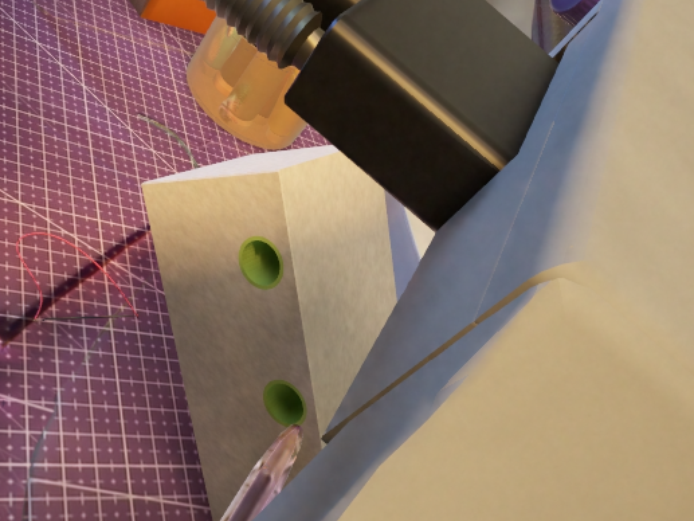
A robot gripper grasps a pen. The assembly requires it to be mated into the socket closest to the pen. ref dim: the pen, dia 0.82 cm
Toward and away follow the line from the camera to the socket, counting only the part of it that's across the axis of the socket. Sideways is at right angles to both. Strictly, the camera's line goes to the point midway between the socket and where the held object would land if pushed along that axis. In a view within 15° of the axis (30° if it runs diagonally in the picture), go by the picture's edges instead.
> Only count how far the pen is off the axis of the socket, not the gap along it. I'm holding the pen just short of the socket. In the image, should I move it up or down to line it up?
up

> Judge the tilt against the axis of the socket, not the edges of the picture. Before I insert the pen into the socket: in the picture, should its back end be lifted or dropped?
Lifted

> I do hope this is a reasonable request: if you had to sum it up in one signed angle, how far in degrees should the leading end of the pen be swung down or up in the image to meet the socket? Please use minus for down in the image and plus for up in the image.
-14.8°

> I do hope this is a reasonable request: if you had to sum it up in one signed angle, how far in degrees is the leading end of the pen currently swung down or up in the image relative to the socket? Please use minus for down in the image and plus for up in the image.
+14.8°

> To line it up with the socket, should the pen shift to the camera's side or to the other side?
the other side
